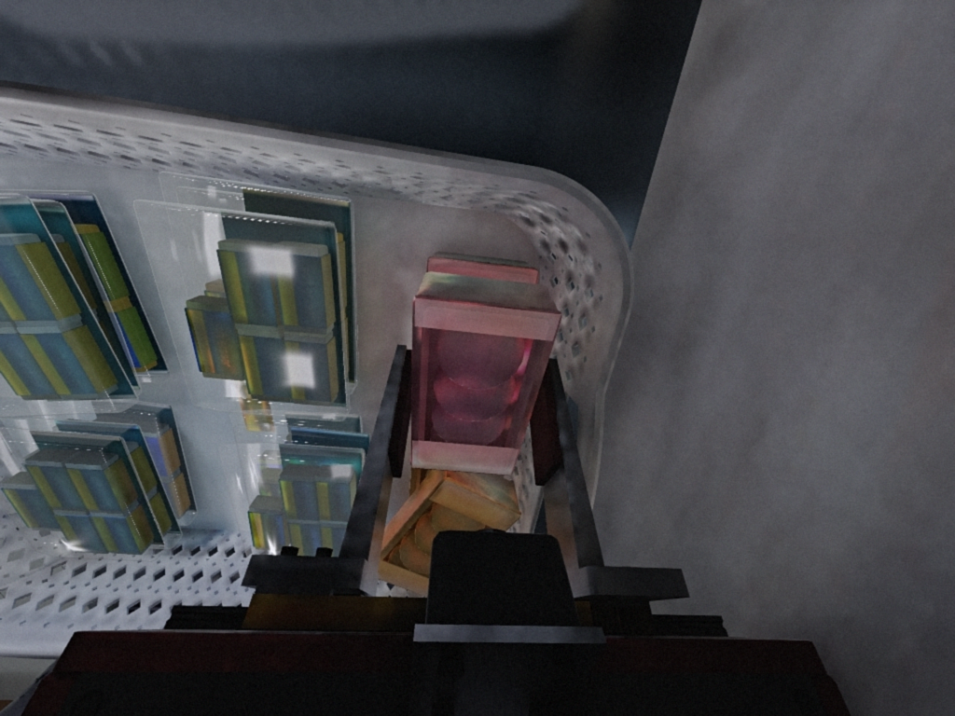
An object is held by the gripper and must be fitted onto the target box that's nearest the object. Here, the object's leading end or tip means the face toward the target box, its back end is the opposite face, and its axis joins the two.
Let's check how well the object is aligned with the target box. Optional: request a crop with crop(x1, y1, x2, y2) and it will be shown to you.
crop(370, 180, 690, 500)
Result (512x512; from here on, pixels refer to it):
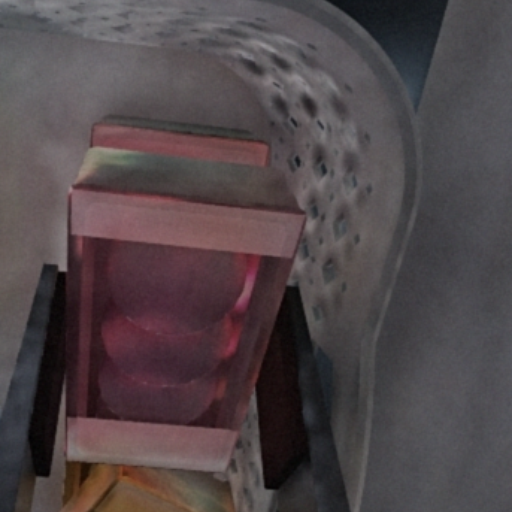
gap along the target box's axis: 14.1 mm
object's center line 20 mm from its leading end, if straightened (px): (166, 342)
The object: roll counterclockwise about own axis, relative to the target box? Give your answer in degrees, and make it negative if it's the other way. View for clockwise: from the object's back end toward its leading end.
0
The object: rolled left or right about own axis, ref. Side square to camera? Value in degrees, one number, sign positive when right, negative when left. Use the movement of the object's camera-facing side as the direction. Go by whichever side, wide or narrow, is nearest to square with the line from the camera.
6
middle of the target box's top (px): (163, 284)
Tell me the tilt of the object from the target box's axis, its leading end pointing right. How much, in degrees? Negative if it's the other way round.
1
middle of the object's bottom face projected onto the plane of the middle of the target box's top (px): (164, 283)
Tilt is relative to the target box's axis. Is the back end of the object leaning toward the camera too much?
No
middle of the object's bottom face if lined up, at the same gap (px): (164, 305)
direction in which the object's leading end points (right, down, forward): [0.00, -0.60, 0.80]
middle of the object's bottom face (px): (165, 305)
